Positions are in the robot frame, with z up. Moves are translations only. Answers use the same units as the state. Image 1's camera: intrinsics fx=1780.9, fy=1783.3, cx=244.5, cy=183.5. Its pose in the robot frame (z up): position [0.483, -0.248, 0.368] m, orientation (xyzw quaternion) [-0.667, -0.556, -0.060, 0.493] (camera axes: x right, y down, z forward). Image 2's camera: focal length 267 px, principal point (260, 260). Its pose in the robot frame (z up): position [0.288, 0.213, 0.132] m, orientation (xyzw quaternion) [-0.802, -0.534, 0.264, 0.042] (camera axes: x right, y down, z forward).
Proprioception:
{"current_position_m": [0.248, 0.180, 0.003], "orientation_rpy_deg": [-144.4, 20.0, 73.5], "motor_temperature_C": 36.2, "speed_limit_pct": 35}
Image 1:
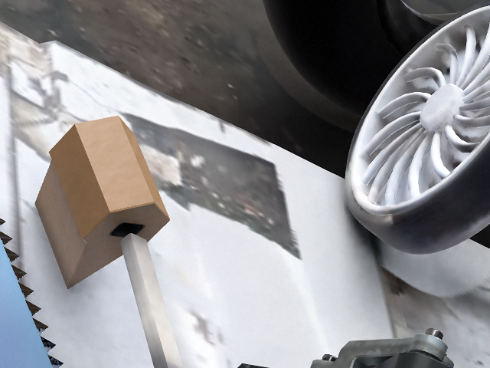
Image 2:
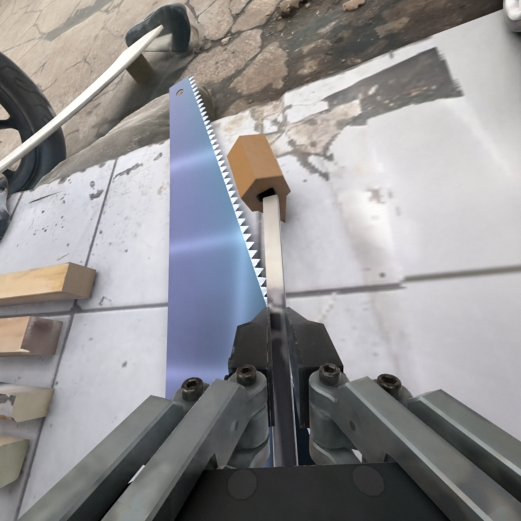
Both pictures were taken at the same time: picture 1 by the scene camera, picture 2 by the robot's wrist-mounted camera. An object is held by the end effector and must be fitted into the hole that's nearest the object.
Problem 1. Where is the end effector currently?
[0.248, 0.180, 0.003]

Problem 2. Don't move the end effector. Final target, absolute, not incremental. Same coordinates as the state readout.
[0.248, 0.180, 0.003]

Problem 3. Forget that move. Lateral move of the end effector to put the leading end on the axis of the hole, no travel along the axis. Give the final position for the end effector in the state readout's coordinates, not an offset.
[0.248, 0.178, 0.004]
